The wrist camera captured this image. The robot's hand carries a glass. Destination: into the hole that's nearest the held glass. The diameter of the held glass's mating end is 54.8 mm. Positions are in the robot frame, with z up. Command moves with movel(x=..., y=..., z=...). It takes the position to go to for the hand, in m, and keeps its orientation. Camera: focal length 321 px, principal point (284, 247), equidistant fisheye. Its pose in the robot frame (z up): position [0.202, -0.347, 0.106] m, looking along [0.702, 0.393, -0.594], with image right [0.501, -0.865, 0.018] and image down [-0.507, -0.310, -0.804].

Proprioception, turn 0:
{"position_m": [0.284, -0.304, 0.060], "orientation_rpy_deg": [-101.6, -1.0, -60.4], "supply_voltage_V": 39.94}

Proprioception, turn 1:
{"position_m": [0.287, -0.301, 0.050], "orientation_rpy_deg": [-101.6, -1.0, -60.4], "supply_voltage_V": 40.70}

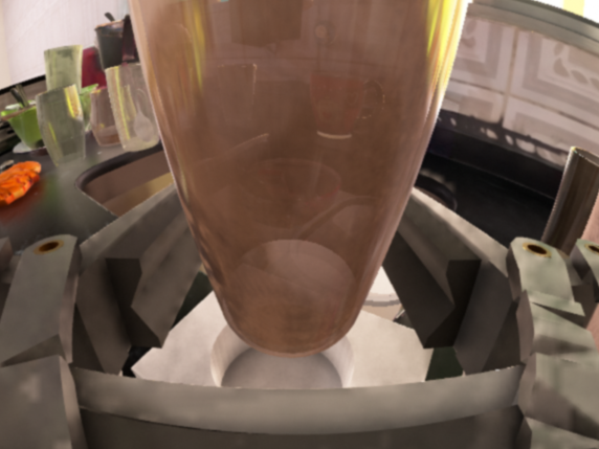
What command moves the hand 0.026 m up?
movel(x=0.287, y=-0.301, z=0.076)
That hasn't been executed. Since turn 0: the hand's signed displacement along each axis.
[0.003, 0.003, -0.010]
